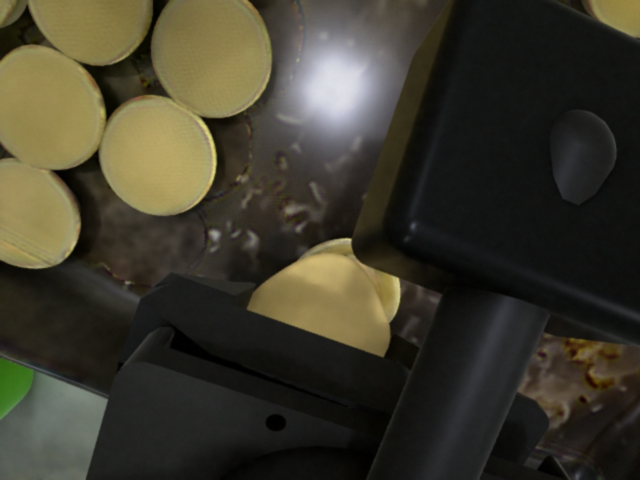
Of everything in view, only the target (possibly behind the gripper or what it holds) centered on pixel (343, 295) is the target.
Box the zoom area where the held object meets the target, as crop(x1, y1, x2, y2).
crop(180, 170, 460, 450)
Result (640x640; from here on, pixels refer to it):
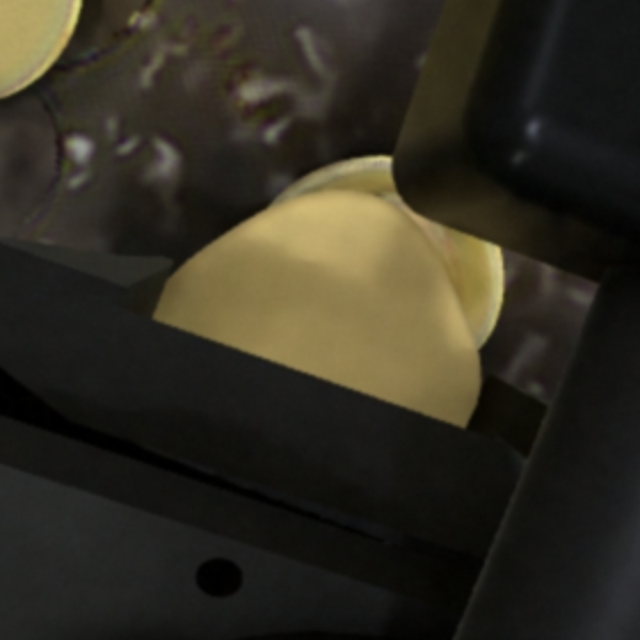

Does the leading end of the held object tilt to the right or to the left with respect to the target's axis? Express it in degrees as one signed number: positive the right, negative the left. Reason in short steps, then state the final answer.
Leading end at (320, 348)
10 mm back along its center line: (319, 373)
If it were straight, that would be at (319, 370)
The difference has a component of 0.3 px to the right
At about 5.16 px/mm, that's 0.3 / 5.16 = 0.1 mm
Its rear end leans asin(0.1 / 10) = 1° that way, so its leading end points to the left
=> -1

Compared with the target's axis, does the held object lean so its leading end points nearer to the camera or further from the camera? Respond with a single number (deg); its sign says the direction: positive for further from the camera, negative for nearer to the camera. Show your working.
Leading end at (320, 348)
10 mm back along its center line: (319, 373)
If it were straight, that would be at (319, 370)
The difference has a component of 2.8 px further from the camera
At about 4.74 px/mm, that's 2.8 / 4.74 = 0.6 mm
Its rear end leans asin(0.6 / 10) = 3° that way, so its leading end points nearer to the camera
=> -3

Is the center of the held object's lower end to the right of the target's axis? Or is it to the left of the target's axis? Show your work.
Leading end at (320, 348), target at (373, 286)
Gap along the axis ≈ 4.7 mm
Pushed straight on, it lands at (320, 338)
Its miss has a component of 54.1 px to the left
Scale that way ≈ 4.81 px/mm
Offset = 54.1 / 4.81 = 11.2 mm
=> Left

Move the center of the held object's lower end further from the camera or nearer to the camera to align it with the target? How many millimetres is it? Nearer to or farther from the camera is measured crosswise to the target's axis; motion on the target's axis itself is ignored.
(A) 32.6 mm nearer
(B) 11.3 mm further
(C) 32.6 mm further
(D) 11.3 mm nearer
D
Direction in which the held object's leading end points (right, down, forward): [0.01, -0.29, 0.96]
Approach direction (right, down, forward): [0.02, -0.23, 0.97]
